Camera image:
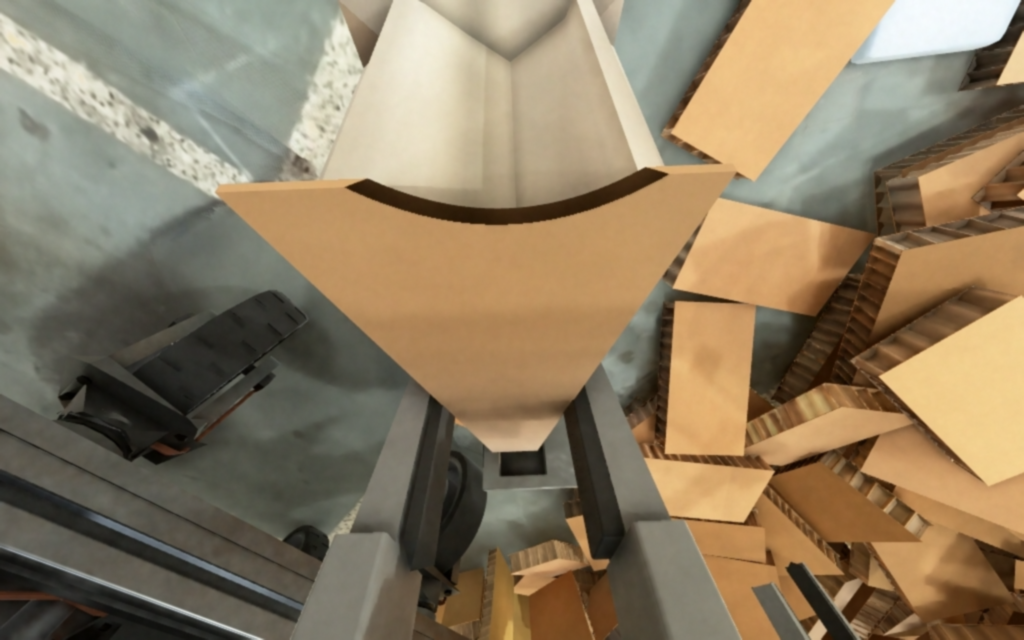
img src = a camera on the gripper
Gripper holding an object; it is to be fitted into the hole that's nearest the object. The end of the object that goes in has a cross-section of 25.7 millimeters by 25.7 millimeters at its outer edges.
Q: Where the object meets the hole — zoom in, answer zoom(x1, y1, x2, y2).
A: zoom(420, 340, 590, 510)
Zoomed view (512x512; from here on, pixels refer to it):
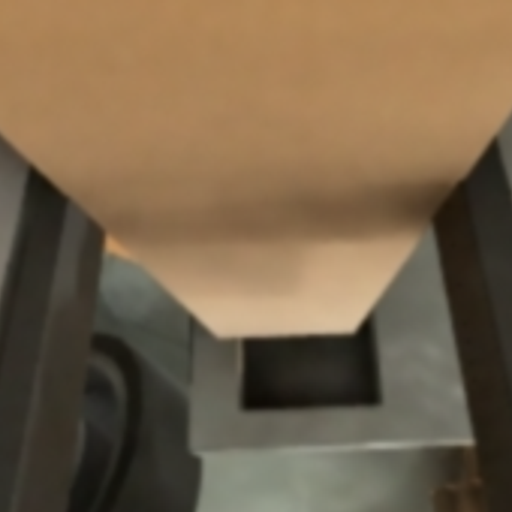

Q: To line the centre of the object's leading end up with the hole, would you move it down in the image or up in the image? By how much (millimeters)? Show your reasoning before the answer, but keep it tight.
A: Leading end at (283, 264), hole at (306, 330)
Gap along the axis ≈ 1.4 mm
Pushed straight in, it lands at (283, 265)
Its miss has a component of 64.5 px up in the image
Scale that way ≈ 5.44 px/mm
Offset = 64.5 / 5.44 = 11.9 mm
Final answer: 11.9 mm down

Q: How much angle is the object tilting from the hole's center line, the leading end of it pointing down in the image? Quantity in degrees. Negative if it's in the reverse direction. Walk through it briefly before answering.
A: Leading end at (283, 264)
50 mm back along its center line: (279, 214)
If it were straight, that would be at (278, 188)
The difference has a component of 25.7 px down in the image
At about 6.75 px/mm, that's 25.7 / 6.75 = 3.8 mm
Its back end leans asin(3.8 / 50) = 4° that way, so its leading end points up in the image
Final answer: -4

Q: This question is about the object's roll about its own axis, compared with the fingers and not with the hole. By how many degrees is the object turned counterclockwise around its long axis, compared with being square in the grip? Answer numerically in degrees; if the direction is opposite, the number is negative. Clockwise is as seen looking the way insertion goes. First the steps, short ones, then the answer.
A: Across its leading end, its midline runs from (218, 266) to (348, 261)
Square in the fingers, that would run from (218, 267) to (348, 261)
So it's rolled about 0°
Final answer: 0

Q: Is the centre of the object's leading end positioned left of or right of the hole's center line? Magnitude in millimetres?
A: 4.4 mm left
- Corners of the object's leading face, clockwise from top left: (218, 200), (344, 195), (353, 332), (218, 338)
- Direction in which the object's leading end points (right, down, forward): [0.02, 0.47, 0.88]
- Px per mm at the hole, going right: 5.2
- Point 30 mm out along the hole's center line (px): (307, 300)
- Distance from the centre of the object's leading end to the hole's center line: 12.6 mm
